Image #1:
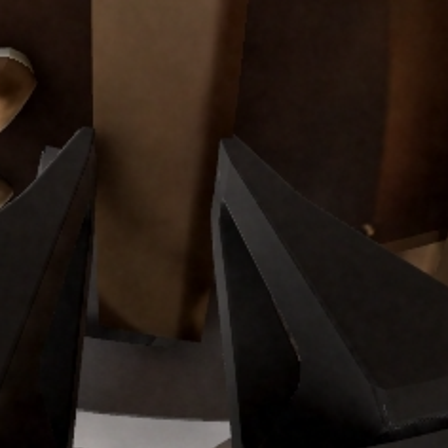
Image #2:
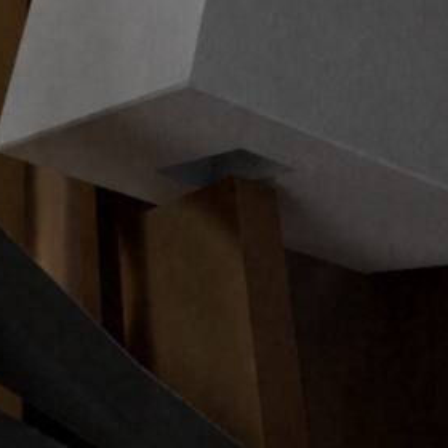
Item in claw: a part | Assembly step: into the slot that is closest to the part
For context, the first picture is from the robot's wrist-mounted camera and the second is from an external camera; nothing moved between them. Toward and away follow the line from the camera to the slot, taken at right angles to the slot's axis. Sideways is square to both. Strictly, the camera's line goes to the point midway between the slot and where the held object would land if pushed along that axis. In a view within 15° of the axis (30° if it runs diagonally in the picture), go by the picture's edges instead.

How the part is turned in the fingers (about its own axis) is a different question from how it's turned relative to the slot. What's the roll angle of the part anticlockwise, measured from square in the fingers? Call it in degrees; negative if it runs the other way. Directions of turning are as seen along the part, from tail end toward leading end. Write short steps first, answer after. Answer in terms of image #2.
Across its leading end, its midline runs from (139, 229) to (254, 181)
Square in the fingers, that would run from (152, 232) to (242, 178)
So it's rolled about 12° clockwise
Final answer: -12

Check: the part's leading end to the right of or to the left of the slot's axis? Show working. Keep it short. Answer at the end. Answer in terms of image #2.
Leading end at (195, 206), slot at (222, 170)
Gap along the axis ≈ 6.1 mm
Pushed straight in, it lands at (201, 173)
Its miss has a component of 19.8 px to the left
Scale that way ≈ 5.67 px/mm
Offset = 19.8 / 5.67 = 3.5 mm
Final answer: Left

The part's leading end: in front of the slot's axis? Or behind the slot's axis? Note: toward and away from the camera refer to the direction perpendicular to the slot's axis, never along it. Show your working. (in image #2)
Image #2: leading end at (195, 206), slot at (222, 170)
Image #1: leading end at (153, 318), slot at (127, 323)
Let g be the gap along the axis, d the offset away from image #2's camera, and s the offset to the right in image #2
s ≈ -3.5 mm
In image #2 it looks 7.0 mm out along the axis: 0.96 g + 0.27 d = 7.0
In image #1 it looks 4.6 mm out along the axis: 0.52 g + 0.72 d + 0.46 s = 4.6
Solving: g = 6.1 mm, d = 4.2 mm
Final answer: Behind

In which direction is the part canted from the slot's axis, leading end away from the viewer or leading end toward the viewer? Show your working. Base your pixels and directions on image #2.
If it were straight, the part would be seen about 76° from end-on
It's seen about 69° from end-on
Its tail end leans 76 - 69 = 7° toward the viewer, so its leading end points away from the viewer
Final answer: Away

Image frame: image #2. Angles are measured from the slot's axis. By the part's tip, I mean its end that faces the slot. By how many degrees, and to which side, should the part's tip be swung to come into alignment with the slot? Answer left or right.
16 degrees, right

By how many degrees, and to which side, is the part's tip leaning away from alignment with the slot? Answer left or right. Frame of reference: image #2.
16 degrees, left

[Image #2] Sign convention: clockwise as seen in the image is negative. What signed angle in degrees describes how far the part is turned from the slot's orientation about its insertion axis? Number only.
-14
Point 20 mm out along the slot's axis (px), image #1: (148, 289)
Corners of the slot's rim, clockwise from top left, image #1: (79, 297), (175, 311), (177, 348), (76, 335)
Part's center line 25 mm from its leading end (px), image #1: (157, 257)
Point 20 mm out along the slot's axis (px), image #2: (201, 283)
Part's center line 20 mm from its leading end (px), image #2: (206, 317)
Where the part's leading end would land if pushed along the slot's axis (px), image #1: (147, 328)
